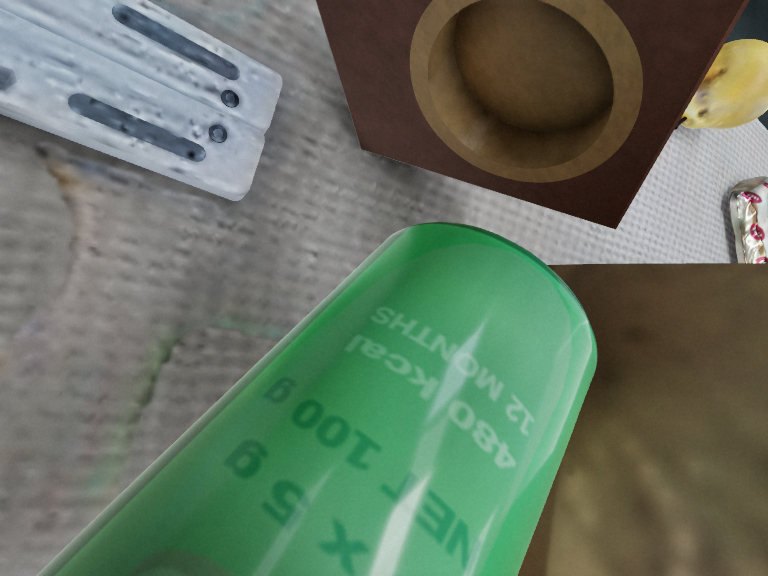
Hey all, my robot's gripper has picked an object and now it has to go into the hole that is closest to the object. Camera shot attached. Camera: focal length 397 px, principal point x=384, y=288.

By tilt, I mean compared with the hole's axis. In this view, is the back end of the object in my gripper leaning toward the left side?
Yes
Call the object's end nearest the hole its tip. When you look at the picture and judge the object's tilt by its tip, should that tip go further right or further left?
The tip should go further left.
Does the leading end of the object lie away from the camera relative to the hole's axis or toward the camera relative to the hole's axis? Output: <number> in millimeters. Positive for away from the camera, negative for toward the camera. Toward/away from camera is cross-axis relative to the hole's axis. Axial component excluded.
-1.9
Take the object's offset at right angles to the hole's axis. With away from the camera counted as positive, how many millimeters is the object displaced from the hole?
-1.9 mm
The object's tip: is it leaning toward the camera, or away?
away
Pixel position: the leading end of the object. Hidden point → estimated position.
x=472, y=317
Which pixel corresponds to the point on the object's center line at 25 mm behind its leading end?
x=429, y=381
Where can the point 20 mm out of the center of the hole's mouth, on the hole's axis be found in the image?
x=487, y=135
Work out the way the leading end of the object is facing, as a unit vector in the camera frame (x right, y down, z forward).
[0.57, -0.61, 0.55]
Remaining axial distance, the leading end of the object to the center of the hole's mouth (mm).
83.1 mm
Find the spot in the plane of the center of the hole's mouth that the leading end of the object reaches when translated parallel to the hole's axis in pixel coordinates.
x=574, y=123
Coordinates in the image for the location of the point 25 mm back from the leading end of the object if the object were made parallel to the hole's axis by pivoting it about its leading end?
x=432, y=394
